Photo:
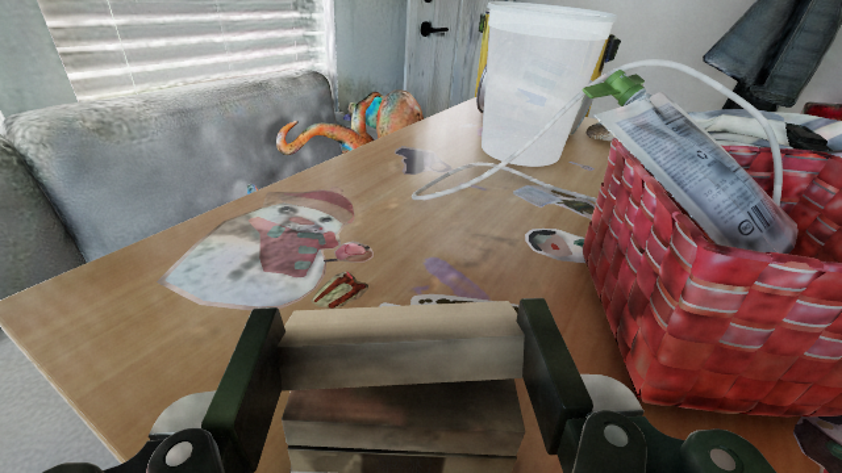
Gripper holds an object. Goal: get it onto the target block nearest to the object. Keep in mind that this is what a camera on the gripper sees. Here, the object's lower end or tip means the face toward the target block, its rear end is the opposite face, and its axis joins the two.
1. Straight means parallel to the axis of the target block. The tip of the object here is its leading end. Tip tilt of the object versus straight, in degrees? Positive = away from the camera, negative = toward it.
-20°

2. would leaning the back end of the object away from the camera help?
no

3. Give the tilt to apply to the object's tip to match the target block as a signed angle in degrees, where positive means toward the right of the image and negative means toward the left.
-6°

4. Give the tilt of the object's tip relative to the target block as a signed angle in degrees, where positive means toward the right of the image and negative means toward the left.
+6°

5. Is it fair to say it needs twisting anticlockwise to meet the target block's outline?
No

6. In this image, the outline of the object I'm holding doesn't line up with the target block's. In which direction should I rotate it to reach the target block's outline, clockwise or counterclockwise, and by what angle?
Clockwise, 3°.

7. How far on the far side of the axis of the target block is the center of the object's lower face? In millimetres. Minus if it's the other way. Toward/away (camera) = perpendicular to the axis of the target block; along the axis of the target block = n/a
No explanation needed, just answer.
+4.3

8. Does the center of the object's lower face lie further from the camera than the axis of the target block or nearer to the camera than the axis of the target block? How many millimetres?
4.3 mm further

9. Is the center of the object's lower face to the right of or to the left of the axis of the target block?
left

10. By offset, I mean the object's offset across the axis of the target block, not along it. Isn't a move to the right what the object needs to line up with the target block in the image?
Yes
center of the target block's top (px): [406, 390]
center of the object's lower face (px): [404, 362]
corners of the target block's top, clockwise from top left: [301, 353], [512, 365], [527, 433], [279, 420]
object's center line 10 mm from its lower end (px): [403, 334]
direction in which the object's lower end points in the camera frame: [0.03, 0.97, 0.25]
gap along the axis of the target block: 8.8 mm
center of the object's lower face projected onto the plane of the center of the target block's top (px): [403, 379]
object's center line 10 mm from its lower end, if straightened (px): [405, 341]
